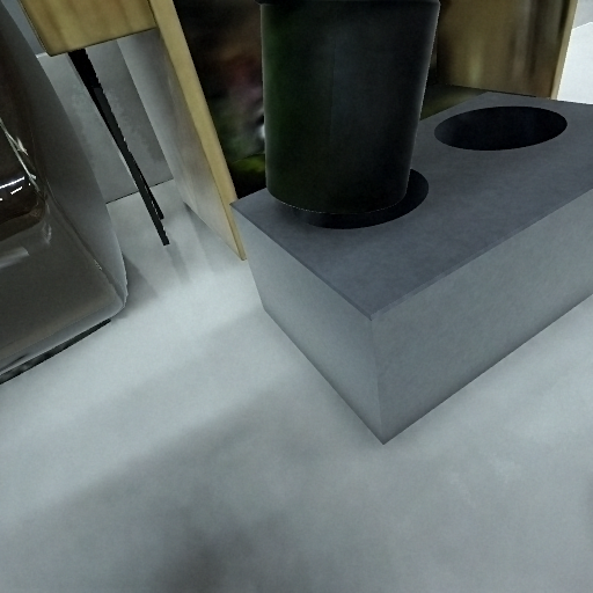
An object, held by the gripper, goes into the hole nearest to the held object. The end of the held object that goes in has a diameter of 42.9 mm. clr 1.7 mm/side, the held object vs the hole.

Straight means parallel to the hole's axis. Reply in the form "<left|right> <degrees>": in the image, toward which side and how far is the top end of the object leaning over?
right 11
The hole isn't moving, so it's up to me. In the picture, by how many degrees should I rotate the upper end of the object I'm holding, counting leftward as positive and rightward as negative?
11°
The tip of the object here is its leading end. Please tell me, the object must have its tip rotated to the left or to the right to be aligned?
To the right.
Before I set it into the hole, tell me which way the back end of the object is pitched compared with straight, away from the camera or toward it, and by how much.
Away from the camera by 5°
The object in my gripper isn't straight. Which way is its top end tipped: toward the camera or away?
Away from the camera.
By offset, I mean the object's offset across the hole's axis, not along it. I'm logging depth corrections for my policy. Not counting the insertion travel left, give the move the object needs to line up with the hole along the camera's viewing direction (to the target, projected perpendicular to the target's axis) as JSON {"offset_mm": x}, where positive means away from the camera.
{"offset_mm": 10}
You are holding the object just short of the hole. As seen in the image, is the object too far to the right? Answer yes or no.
No
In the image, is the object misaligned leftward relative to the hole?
Yes
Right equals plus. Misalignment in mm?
-7 mm
